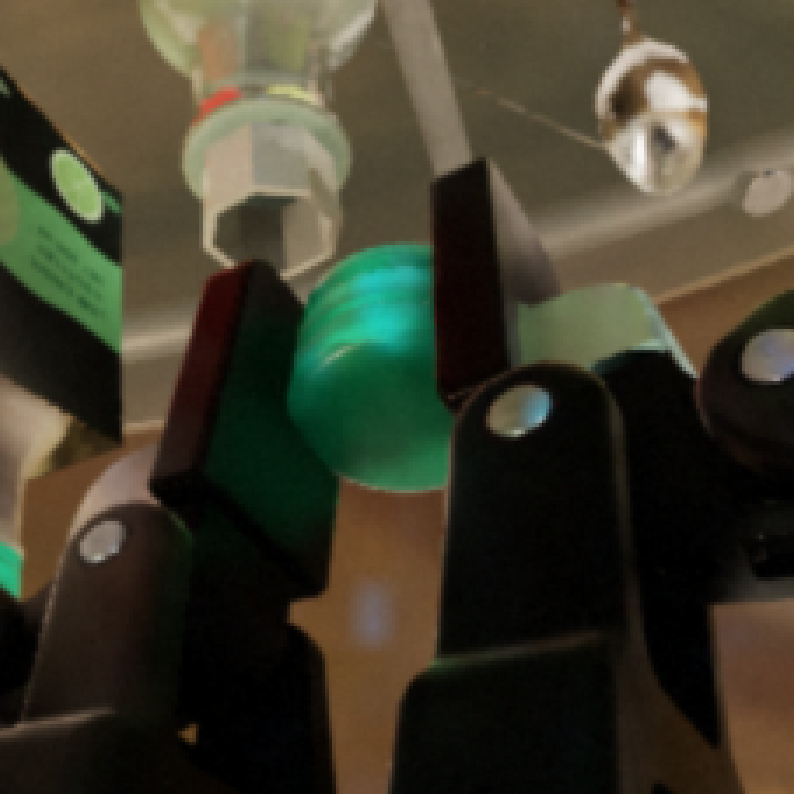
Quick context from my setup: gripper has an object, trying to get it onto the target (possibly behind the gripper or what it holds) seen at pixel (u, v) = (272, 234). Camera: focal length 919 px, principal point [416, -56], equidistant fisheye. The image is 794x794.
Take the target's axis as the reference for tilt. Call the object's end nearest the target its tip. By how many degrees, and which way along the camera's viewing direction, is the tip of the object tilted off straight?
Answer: 19° away from the camera
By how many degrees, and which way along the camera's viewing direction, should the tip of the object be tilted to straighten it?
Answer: 19° toward the camera
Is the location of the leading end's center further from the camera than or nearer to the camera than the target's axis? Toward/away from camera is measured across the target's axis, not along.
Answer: Nearer
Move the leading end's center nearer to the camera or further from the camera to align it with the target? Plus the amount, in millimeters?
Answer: 5.1 mm further
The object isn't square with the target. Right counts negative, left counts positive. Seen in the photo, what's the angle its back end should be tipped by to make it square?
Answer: -9°
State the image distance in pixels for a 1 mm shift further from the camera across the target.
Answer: 4.7
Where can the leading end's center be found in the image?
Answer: [407, 330]
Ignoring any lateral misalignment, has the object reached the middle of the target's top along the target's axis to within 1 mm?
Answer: No
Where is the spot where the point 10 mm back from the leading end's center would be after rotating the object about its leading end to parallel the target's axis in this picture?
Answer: [421, 398]
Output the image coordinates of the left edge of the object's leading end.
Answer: [302, 334]
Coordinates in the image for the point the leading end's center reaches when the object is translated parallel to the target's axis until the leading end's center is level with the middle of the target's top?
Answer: [380, 196]
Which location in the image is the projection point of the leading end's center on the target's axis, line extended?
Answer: [283, 369]
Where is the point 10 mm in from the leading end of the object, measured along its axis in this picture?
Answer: [406, 381]
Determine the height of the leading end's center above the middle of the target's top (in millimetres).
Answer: 23.2
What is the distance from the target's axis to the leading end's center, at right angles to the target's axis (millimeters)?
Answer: 16.5
